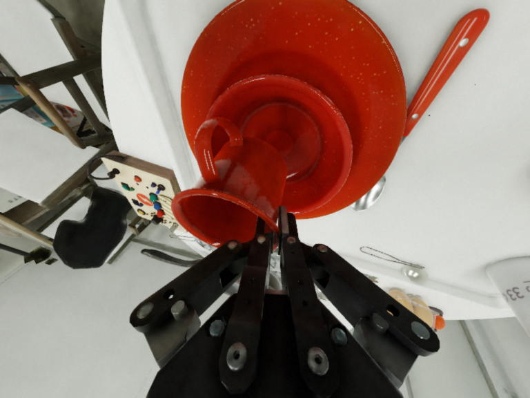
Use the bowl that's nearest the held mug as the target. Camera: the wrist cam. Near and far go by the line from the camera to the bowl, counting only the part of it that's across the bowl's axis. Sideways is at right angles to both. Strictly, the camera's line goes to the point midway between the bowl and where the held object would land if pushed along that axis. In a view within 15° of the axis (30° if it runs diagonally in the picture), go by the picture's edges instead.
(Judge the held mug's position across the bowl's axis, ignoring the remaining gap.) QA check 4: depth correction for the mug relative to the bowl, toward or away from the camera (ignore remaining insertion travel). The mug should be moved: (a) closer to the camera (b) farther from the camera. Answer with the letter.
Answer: a
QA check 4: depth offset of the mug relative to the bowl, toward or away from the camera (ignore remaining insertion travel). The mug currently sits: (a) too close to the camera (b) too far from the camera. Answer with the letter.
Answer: b
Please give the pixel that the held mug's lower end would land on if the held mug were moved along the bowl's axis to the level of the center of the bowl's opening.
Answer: [254, 165]
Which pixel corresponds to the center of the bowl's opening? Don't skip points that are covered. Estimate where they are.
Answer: [270, 166]
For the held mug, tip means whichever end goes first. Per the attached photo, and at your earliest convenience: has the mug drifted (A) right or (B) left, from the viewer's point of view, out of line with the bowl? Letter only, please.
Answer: B
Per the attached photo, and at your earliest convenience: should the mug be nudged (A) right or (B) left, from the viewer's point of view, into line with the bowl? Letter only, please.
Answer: A
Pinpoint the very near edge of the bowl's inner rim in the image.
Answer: [311, 94]
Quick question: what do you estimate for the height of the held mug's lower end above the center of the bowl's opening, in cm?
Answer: 0.59 cm
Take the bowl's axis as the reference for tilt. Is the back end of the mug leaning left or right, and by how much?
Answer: Right, 4°
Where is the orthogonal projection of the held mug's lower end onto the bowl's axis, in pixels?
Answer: [268, 169]
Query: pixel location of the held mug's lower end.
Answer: [252, 168]
